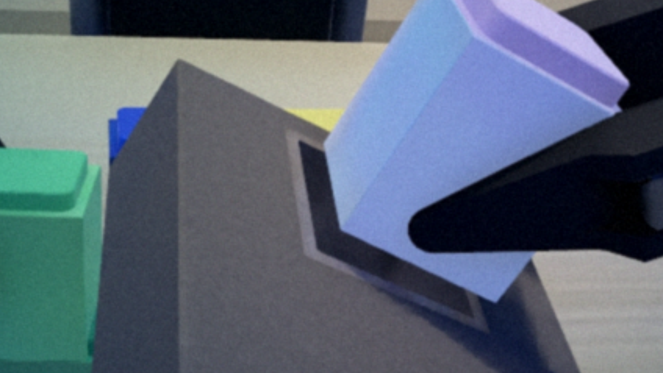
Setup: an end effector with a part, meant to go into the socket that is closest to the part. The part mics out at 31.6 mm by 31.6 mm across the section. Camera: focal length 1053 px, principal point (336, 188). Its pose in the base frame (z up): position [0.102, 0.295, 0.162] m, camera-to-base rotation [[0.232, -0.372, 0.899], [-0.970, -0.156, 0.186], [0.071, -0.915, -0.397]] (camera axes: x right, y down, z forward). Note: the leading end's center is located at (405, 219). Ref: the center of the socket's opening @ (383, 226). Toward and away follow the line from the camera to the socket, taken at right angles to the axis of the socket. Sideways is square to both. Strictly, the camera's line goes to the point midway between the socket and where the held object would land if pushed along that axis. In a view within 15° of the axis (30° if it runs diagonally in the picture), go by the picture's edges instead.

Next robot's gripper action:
Swing the part's tail end 4 degrees right and 4 degrees toward the camera, pivoting on its leading end. Turn it 5 degrees counterclockwise, as seen from its tail end. Shift the part 2.4 mm left. Then guide it straight in.

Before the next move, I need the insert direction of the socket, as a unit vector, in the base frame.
[0.00, 0.50, -0.87]

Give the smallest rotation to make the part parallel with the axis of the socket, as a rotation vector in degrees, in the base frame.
[3, -4, -2]

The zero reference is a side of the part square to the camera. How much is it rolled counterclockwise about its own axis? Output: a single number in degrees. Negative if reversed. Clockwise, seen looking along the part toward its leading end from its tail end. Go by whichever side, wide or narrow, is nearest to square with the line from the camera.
25

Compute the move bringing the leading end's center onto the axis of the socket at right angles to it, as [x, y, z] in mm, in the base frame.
[0.0, 2.1, 1.2]

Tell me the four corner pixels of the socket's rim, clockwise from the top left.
(297, 139), (437, 205), (474, 318), (317, 250)

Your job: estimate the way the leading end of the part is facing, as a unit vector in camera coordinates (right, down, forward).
[-0.52, 0.77, 0.37]

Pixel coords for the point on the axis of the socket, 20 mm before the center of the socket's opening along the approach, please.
(449, 145)

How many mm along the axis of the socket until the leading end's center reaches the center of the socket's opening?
3.6 mm

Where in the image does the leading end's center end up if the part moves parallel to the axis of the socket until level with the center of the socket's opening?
(394, 233)

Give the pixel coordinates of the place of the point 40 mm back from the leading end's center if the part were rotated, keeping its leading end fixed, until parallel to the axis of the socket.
(547, 48)
